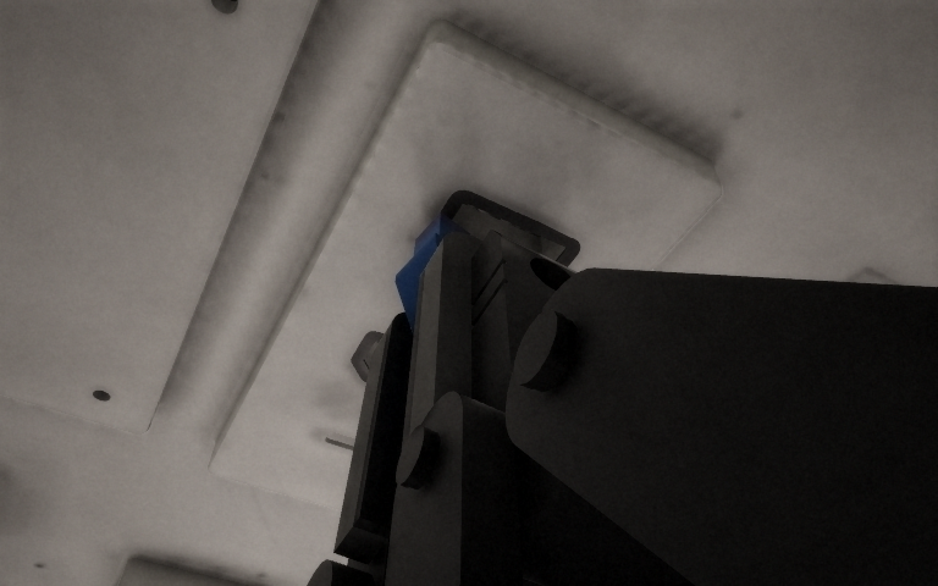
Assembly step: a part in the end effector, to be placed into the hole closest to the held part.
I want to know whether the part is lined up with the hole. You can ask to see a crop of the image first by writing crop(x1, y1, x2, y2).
crop(350, 80, 640, 370)
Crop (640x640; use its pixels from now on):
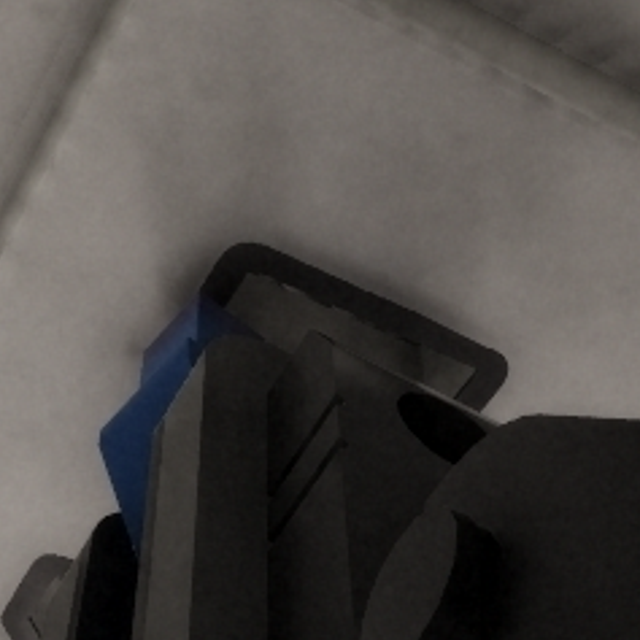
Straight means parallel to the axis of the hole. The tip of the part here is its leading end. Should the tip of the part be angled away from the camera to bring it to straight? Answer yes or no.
no
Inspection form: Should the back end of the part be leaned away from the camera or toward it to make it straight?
The back end should be leaned 9° away from the camera.
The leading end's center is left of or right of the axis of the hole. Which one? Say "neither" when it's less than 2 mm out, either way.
left
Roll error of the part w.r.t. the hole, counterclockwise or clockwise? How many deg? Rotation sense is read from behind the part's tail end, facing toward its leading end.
clockwise, 11 degrees
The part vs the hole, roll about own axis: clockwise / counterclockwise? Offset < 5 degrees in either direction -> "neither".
clockwise
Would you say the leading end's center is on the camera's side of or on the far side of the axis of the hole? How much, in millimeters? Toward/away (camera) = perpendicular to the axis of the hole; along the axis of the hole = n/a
far side, 0.2 mm
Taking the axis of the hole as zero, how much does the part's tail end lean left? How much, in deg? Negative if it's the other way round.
-1
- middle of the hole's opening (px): [342, 355]
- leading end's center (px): [269, 392]
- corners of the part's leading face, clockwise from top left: [199, 290], [392, 431], [335, 487], [142, 352]
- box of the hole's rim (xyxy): [202, 267, 480, 436]
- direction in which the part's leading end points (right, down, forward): [0.00, -0.56, 0.83]
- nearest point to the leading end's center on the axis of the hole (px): [343, 389]
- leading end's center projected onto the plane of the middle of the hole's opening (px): [270, 358]
